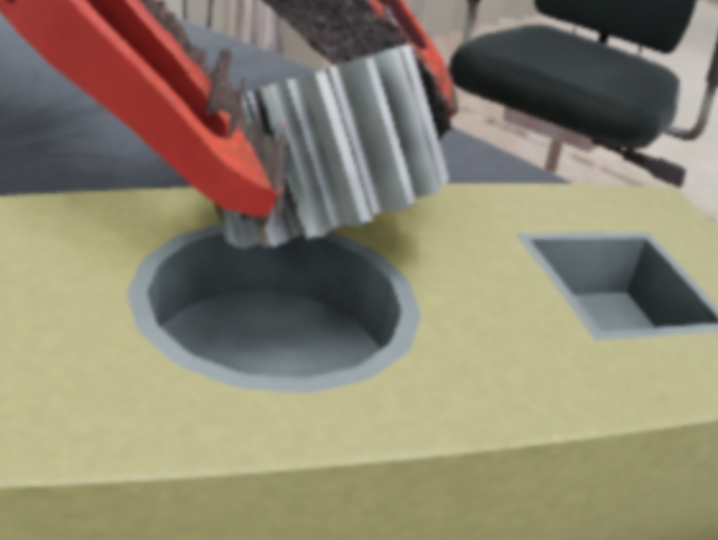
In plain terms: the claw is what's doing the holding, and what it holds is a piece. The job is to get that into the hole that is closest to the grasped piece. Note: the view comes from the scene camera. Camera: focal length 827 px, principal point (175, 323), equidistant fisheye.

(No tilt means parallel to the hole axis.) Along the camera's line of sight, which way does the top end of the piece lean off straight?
Away from the camera

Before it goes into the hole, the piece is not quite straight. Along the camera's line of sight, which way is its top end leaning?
Away from the camera

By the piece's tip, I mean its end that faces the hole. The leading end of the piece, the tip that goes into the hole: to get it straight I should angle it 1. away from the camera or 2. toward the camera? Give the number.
1

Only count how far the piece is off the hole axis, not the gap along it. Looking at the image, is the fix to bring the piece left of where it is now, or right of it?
The fix is to bring it left.

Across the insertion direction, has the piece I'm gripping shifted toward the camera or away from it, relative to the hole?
It has shifted away from the camera.

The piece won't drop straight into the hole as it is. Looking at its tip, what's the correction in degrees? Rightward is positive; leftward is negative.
-23°
